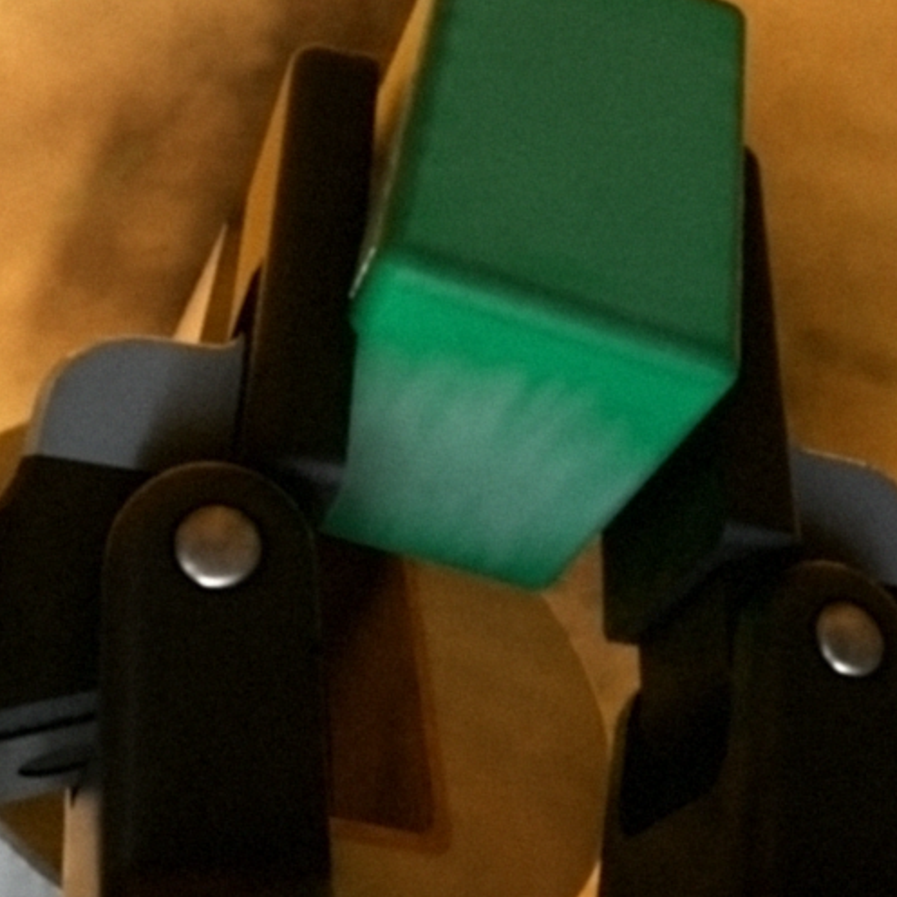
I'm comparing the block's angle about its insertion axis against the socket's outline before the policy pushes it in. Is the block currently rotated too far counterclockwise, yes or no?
No.
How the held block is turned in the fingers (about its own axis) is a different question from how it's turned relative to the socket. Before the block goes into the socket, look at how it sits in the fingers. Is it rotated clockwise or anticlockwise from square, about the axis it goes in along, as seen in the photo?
It's rotated clockwise from square.
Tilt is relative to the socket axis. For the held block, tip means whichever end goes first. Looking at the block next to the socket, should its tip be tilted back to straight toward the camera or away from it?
Its tip should be tilted back toward the camera.
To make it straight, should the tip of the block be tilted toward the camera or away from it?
The tip should be tilted 23.8° toward the camera.
